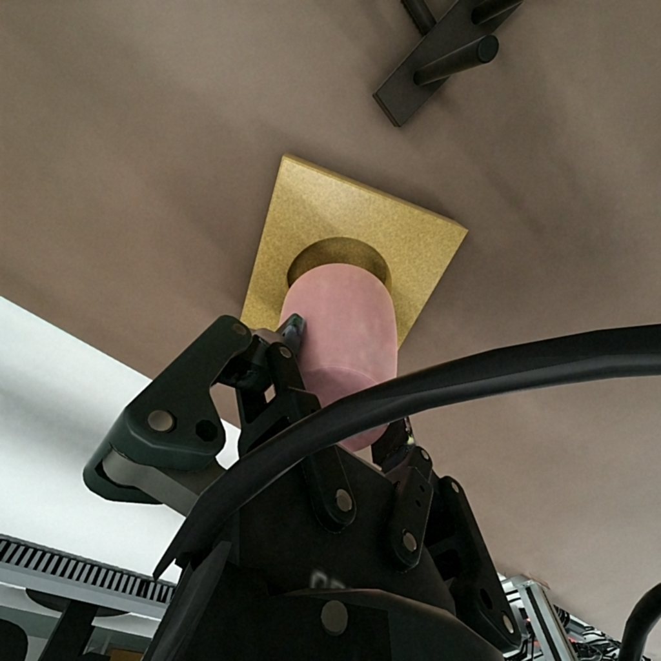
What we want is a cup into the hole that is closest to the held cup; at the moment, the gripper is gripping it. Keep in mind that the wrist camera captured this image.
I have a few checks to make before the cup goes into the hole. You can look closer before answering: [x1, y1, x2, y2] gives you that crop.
[170, 190, 460, 480]
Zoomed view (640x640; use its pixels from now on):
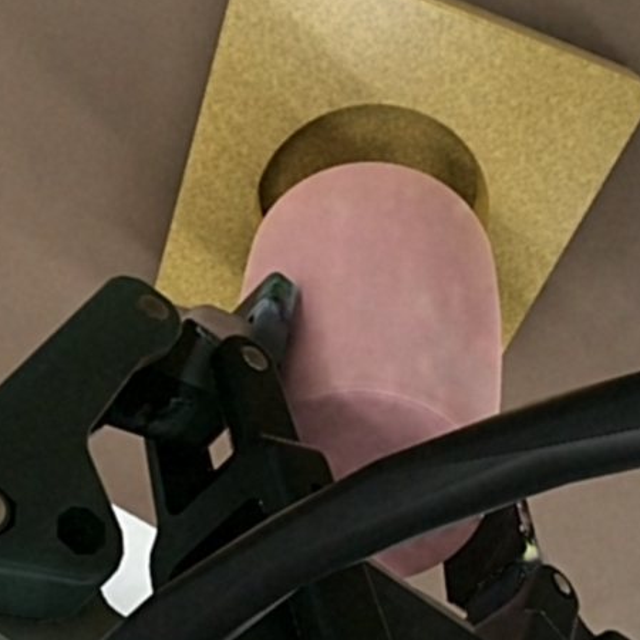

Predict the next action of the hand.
Tilt the cup's tail end 4° right and 6° farther from the camera, pivoting on its leading end. Move the cup 2.9 mm right and 10.3 mm closer to the camera. Then slide it straight in.
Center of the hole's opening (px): (371, 221)
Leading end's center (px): (370, 280)
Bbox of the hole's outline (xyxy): [253, 103, 489, 319]
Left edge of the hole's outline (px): (255, 235)
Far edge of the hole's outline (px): (383, 318)
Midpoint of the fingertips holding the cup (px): (373, 373)
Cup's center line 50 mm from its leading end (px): (366, 358)
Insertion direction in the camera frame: [-0.04, -0.54, 0.84]
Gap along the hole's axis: 23.5 mm
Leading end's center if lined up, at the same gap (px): (376, 252)
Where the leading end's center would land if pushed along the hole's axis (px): (366, 247)
